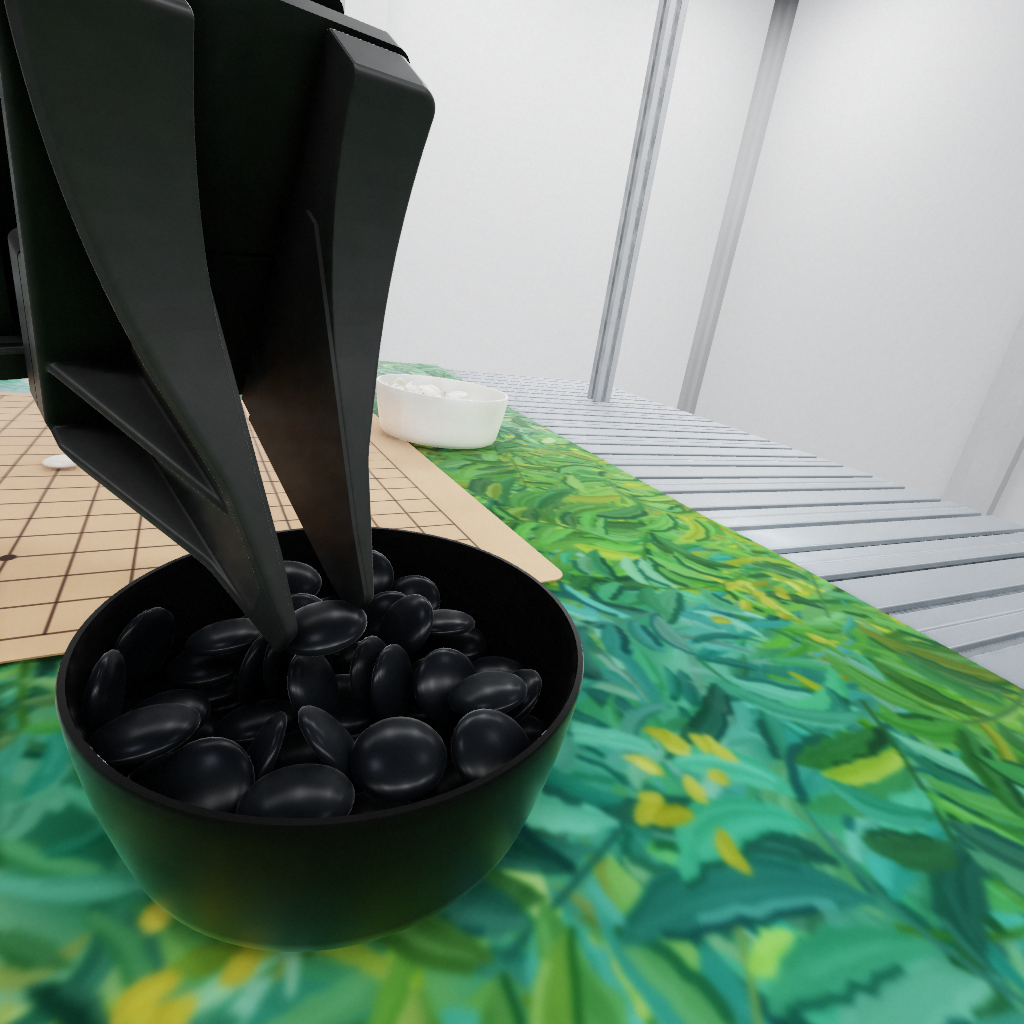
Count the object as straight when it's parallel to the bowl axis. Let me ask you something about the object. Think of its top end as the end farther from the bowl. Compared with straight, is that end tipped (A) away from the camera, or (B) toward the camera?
B
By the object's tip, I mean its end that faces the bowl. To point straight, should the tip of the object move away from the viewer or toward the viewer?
toward
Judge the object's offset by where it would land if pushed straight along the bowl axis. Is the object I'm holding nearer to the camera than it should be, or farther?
It's nearer than it should be.
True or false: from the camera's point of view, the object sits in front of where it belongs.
True
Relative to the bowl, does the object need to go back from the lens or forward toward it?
Back from the lens, 10.2 mm.
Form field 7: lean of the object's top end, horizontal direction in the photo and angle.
Left, 9°
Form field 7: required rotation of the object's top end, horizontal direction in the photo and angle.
Right, 9°
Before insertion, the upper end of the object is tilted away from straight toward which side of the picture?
Left
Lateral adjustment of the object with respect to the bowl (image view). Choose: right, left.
Right
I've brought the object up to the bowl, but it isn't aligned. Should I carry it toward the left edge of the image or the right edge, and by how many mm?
The right edge, 7.6 mm
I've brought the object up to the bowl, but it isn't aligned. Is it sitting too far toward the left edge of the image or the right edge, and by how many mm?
The left edge, 7.6 mm
